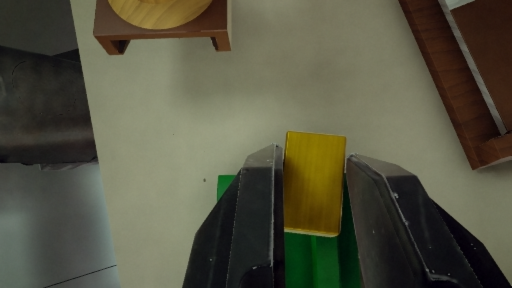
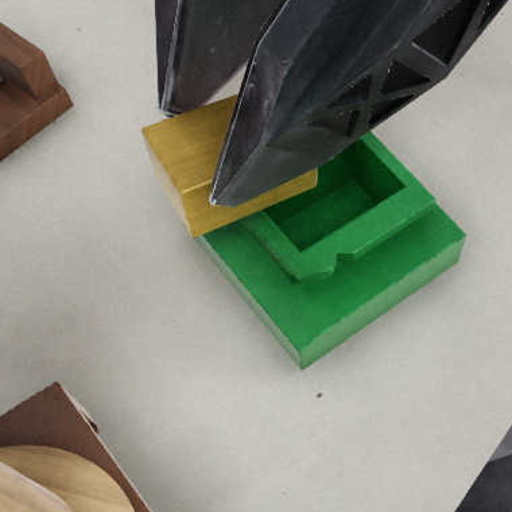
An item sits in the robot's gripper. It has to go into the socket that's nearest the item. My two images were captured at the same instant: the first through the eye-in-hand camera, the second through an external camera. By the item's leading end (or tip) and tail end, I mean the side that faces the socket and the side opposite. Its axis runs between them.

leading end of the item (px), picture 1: [309, 188]
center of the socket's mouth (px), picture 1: [287, 247]
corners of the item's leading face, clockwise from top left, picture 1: [286, 142], [340, 148], [333, 237], [276, 230]
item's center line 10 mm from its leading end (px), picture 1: [311, 183]
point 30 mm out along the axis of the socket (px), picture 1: [290, 244]
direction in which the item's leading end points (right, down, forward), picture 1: [0.07, 0.25, 0.97]
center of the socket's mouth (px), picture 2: [329, 190]
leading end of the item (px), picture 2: [238, 182]
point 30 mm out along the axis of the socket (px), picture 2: [326, 83]
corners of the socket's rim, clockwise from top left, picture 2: [248, 193], [355, 132], [407, 186], [300, 253]
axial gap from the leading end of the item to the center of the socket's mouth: 8 mm
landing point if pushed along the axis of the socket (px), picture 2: [243, 206]
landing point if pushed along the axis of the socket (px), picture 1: [307, 192]
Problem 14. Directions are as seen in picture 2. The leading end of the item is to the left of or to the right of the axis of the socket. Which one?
left
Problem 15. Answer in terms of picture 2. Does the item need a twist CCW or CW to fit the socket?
It needs a 7.5° twist CCW.
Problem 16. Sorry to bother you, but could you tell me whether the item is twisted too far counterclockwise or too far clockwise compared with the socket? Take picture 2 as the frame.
Clockwise
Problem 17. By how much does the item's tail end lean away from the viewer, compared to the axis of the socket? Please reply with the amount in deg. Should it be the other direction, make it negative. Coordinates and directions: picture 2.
-0.4
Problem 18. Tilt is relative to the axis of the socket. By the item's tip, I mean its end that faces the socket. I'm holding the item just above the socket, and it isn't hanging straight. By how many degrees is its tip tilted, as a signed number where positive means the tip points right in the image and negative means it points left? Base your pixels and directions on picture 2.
-1.6°
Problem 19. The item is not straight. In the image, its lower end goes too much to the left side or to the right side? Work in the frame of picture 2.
left
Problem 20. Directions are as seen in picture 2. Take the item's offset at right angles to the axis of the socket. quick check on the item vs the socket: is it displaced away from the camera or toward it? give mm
toward the camera, 3 mm
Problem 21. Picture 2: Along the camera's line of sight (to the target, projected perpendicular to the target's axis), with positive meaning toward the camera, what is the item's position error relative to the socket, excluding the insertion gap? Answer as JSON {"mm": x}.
{"mm": 3}
